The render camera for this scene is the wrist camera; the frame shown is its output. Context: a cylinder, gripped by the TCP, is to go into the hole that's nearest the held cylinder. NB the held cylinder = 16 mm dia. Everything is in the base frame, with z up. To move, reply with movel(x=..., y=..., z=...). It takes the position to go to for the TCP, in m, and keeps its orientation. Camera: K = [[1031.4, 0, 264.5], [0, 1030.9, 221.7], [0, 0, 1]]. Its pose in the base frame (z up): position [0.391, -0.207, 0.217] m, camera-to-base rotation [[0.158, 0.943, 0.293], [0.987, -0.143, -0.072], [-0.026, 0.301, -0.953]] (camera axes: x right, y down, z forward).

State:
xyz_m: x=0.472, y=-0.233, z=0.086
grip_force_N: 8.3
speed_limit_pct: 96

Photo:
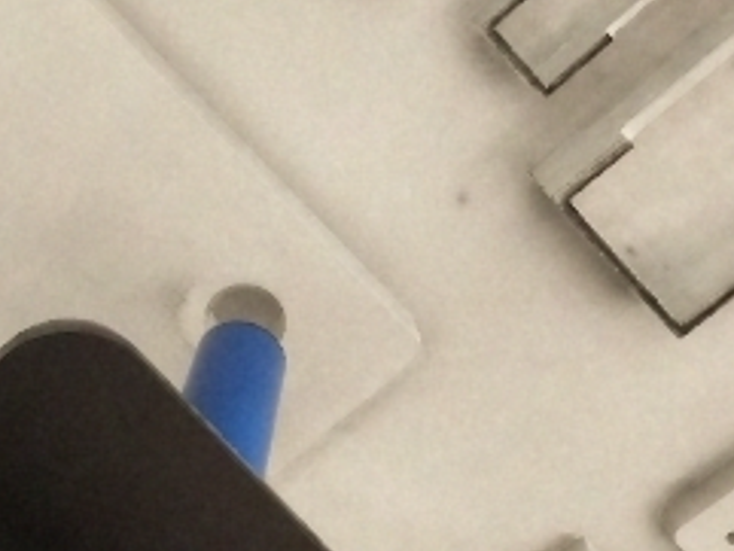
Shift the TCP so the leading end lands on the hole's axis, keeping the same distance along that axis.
movel(x=0.478, y=-0.235, z=0.086)
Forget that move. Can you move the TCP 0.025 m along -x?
movel(x=0.447, y=-0.233, z=0.086)
